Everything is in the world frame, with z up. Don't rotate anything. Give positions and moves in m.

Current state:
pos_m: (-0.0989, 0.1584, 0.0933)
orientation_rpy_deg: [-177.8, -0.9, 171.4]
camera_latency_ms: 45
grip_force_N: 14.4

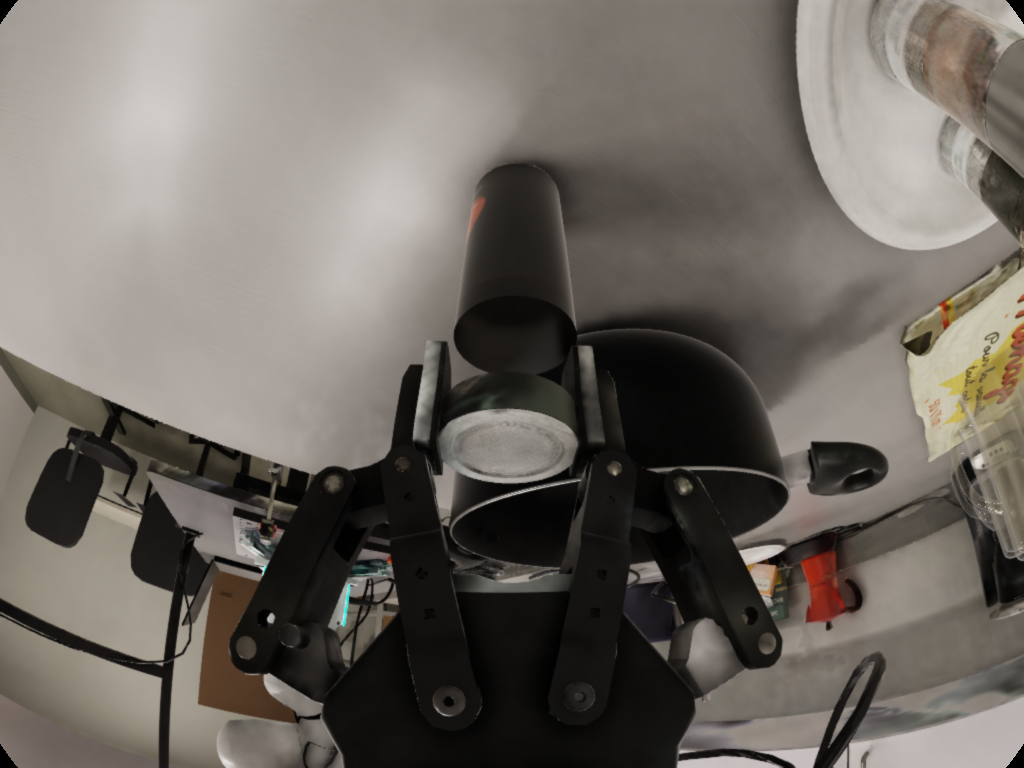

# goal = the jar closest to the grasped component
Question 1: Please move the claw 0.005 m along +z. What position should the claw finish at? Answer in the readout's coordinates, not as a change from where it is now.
(-0.0989, 0.1584, 0.0983)
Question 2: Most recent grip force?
14.4 N
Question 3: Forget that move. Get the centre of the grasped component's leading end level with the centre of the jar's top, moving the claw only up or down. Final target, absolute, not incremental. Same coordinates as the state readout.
(-0.0989, 0.1584, 0.0675)
